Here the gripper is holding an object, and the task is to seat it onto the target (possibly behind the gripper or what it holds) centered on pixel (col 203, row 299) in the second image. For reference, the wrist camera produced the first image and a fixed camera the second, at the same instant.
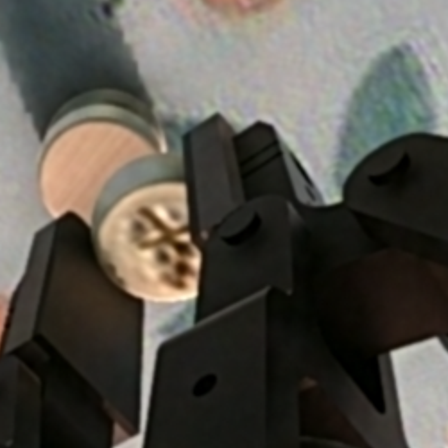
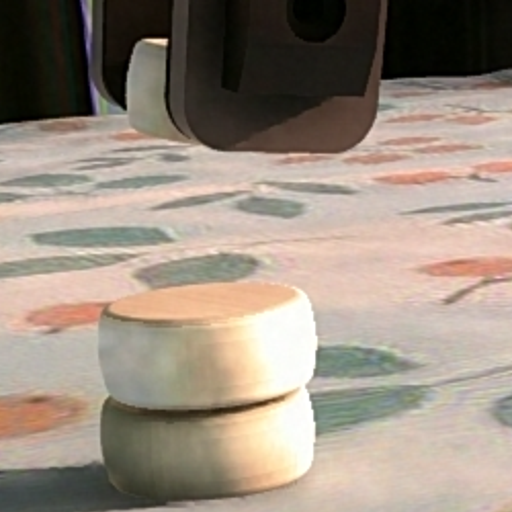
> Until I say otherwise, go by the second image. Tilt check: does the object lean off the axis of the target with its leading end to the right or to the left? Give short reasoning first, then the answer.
Leading end at (229, 140)
10 mm back along its center line: (239, 51)
If it were straight, that would be at (222, 50)
The difference has a component of 16.4 px to the right
At about 8.75 px/mm, that's 16.4 / 8.75 = 1.9 mm
Its rear end leans asin(1.9 / 10) = 11° that way, so its leading end points to the left
=> Left
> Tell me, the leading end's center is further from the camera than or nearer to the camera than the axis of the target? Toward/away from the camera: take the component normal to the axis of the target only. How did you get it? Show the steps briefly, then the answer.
The second image: leading end at (229, 140), target at (203, 299)
The first image: leading end at (164, 212), target at (99, 178)
Let g be the gap along the axis, d the offset away from the second image's camera, and s the offset to the right in the second image
s ≈ 4.6 mm
In the second image it looks 17.8 mm out along the axis: 0.99 g + 0.17 d = 17.8
In the first image it looks 12.2 mm across the axis (right is positive): 0.86 d + 0.51 s = 12.2
Solving: g = 16.0 mm, d = 11.5 mm
=> Further
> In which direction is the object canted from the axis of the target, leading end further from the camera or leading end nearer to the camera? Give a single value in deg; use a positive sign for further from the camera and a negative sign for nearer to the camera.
1
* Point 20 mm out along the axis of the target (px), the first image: (91, 214)
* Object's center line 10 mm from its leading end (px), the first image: (167, 243)
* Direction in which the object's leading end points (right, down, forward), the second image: [-0.11, 0.93, 0.34]
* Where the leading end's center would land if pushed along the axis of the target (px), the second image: (240, 279)
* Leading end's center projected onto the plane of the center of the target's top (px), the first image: (164, 183)
